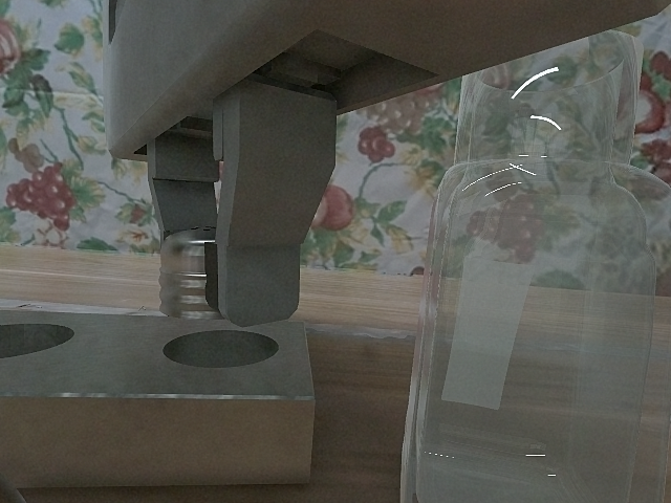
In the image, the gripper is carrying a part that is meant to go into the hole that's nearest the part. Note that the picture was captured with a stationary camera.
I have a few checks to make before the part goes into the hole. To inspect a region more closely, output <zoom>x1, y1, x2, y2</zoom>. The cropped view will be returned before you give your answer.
<zoom>90, 240, 330, 480</zoom>
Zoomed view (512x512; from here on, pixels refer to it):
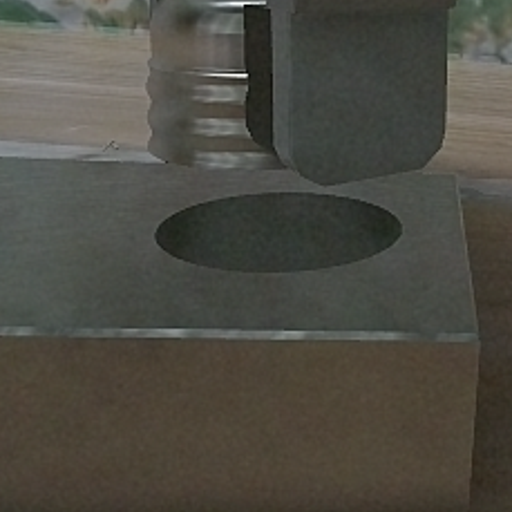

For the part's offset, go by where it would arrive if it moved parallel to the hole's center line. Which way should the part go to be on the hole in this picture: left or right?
right

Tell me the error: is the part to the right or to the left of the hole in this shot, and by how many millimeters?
To the left, 1.1 millimeters

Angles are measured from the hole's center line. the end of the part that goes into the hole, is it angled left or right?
right

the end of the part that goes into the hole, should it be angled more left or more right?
left

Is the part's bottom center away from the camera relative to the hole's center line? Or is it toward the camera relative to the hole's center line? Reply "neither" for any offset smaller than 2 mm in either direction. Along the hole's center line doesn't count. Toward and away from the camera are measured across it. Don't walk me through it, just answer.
Toward

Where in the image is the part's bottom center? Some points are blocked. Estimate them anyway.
[279, 136]

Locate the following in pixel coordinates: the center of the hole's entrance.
[283, 226]

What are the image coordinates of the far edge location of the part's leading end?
[281, 111]

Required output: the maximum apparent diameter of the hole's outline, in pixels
247

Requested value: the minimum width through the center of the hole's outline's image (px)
80

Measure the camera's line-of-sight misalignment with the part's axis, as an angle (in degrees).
76

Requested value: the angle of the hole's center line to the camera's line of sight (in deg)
71

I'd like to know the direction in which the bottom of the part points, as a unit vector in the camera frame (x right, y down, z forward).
[-0.02, 0.99, 0.10]

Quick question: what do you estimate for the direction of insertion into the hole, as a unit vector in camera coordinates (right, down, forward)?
[-0.07, 0.99, 0.07]

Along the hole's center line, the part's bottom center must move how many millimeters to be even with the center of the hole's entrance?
14.1 mm

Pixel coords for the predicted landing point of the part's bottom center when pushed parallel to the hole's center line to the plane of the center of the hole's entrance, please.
[274, 236]
